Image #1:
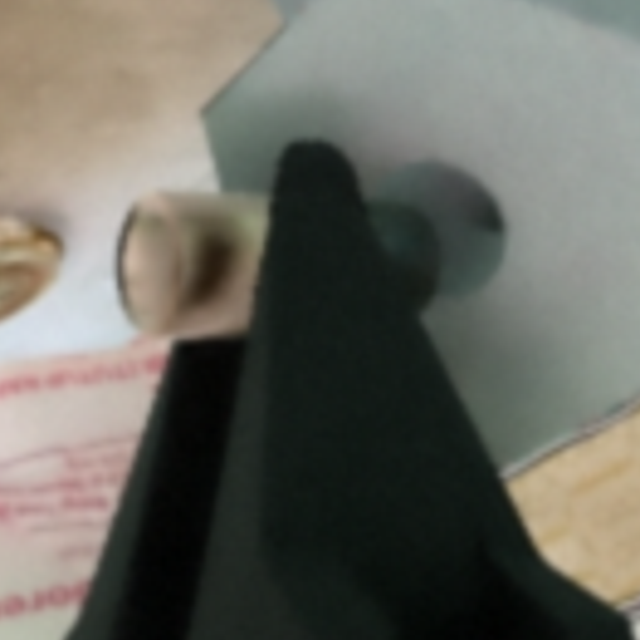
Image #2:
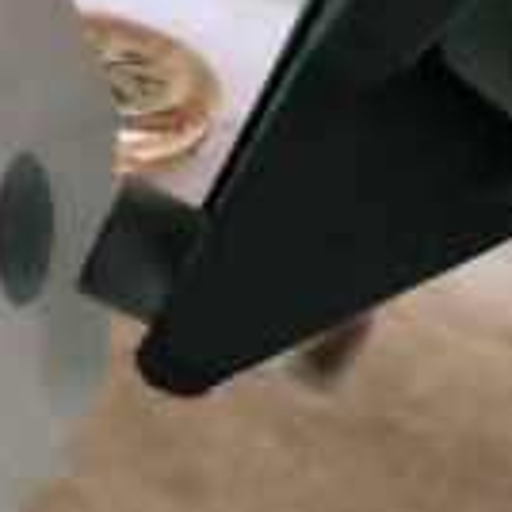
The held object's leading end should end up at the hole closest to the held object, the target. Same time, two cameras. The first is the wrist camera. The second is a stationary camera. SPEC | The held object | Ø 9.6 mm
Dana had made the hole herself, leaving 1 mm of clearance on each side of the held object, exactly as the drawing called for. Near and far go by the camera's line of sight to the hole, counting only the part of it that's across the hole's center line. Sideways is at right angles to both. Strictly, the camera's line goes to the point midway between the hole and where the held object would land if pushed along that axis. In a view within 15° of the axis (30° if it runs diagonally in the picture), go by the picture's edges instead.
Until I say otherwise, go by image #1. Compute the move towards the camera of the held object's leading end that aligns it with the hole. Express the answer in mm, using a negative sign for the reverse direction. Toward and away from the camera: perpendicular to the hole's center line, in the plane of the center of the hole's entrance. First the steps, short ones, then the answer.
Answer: Image #1: leading end at (399, 263), hole at (436, 230)
Image #2: leading end at (100, 231), hole at (24, 229)
Let g be the gap along the axis, d the offset away from image #1's camera, and s the offset downward in image #1
s ≈ -0.1 mm
In image #1 it looks 3.6 mm out along the axis: 0.57 g + 0.82 d = 3.6
In image #2 it looks 5.5 mm out along the axis: 0.92 g + 0.32 d - 0.21 s = 5.5
Solving: g = 5.8 mm, d = 0.3 mm
Final answer: +0.3

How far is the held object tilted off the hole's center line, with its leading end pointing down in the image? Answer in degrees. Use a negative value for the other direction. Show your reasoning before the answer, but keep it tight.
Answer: Leading end at (399, 263)
20 mm back along its center line: (154, 263)
If it were straight, that would be at (244, 399)
The difference has a component of 165.8 px up in the image
At about 16.12 px/mm, that's 165.8 / 16.12 = 10.3 mm
Its tail end leans asin(10.3 / 20) = 31° that way, so its leading end points down in the image
Final answer: +31
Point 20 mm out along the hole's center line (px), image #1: (300, 353)
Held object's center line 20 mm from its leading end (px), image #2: (342, 348)
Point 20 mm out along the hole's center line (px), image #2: (287, 240)
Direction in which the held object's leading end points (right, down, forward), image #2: [-0.90, -0.43, -0.12]
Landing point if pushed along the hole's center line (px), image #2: (26, 228)
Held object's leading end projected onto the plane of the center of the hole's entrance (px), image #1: (433, 231)
